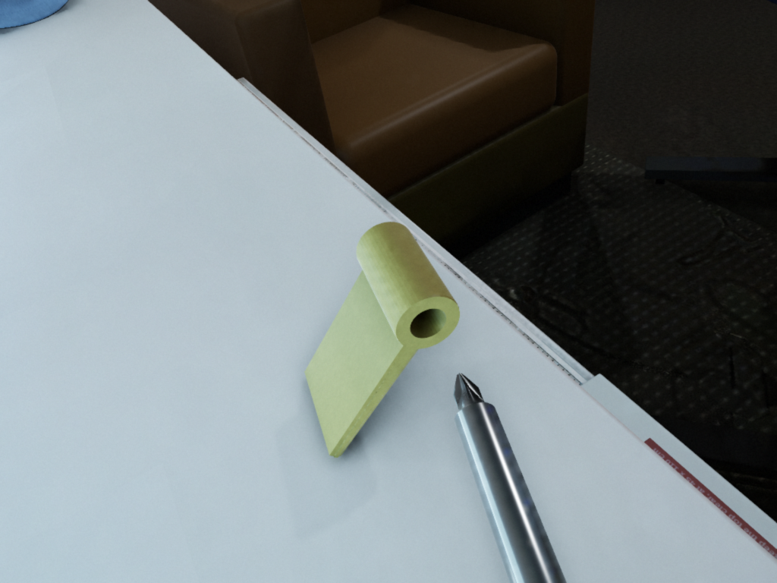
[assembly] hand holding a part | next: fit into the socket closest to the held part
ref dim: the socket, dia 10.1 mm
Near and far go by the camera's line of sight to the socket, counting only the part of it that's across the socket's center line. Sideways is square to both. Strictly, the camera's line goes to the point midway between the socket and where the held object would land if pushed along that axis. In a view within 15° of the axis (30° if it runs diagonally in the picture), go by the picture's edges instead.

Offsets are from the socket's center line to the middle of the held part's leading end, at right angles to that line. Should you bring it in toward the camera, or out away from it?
Out away from it
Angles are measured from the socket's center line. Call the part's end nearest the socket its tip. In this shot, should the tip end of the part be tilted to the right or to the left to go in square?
It should be tilted to the left.
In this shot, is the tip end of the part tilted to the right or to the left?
It's tilted to the right.
